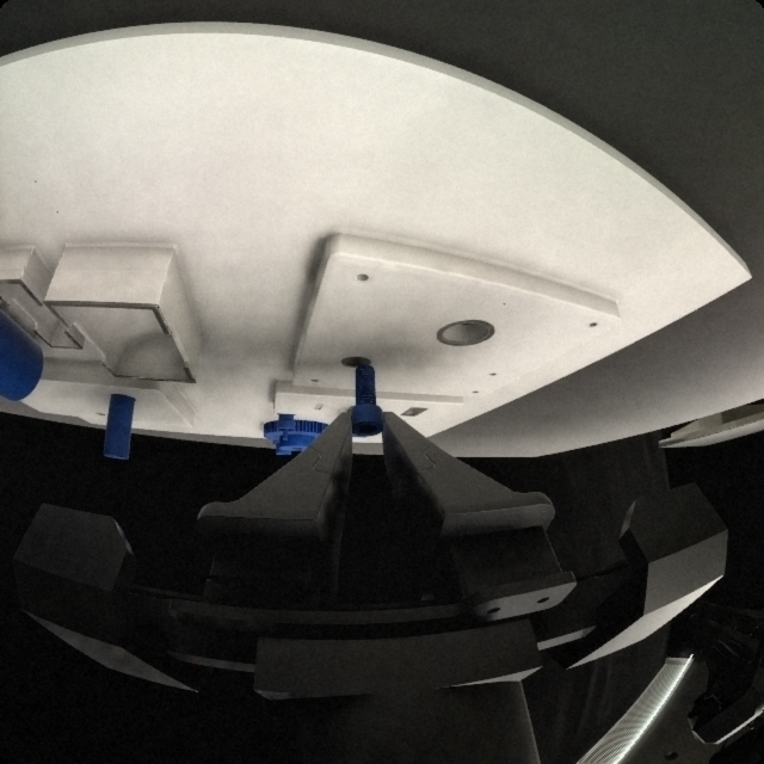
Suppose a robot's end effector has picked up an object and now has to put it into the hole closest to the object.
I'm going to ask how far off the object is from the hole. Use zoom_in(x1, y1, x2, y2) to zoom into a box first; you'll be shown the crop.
zoom_in(290, 320, 410, 440)
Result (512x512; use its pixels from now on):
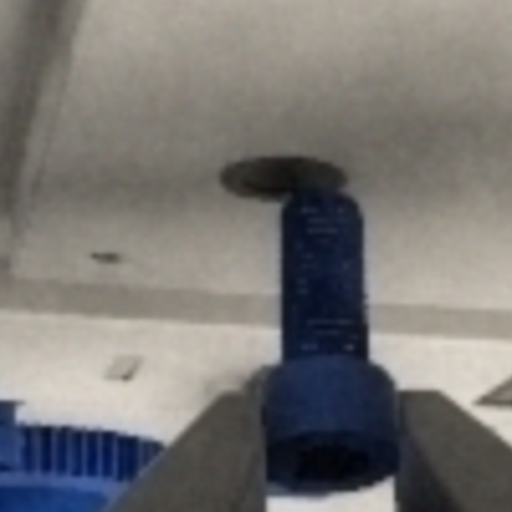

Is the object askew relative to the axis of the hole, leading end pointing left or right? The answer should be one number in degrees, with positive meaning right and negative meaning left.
-1

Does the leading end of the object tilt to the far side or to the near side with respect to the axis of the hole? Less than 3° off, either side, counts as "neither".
Far side

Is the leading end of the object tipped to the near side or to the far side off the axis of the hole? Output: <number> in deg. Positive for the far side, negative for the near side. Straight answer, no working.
17

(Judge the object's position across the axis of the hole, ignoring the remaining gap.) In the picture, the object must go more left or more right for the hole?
More left

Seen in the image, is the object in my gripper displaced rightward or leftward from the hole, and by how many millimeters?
Rightward, 3.7 mm

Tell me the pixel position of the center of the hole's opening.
[283, 180]

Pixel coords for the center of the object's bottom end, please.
[320, 212]

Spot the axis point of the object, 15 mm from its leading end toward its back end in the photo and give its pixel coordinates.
[326, 340]

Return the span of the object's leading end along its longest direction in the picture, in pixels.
83

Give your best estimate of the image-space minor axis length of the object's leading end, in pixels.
49

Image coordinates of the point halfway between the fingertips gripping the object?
[341, 420]

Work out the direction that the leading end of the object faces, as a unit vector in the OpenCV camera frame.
[-0.06, -0.82, 0.57]

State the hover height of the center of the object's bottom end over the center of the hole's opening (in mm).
3.5

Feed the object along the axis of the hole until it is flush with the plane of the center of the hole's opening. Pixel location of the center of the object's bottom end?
[320, 180]
